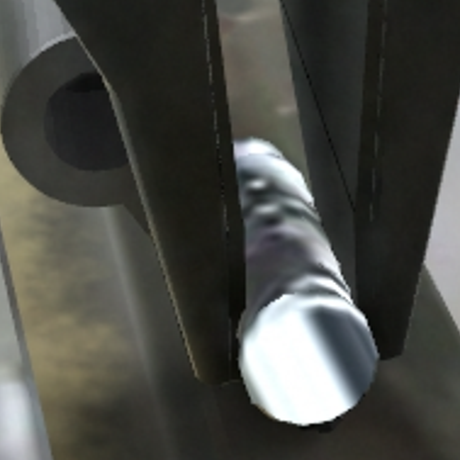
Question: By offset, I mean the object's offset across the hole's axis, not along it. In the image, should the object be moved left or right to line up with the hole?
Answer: Left
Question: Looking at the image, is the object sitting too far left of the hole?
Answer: No
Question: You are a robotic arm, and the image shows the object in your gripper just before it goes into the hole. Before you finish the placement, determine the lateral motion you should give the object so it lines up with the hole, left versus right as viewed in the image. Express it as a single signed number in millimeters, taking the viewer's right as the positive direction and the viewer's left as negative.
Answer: -9.6 mm
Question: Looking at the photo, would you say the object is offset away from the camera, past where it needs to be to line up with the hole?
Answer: Yes
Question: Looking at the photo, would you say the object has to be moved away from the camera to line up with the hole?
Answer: No
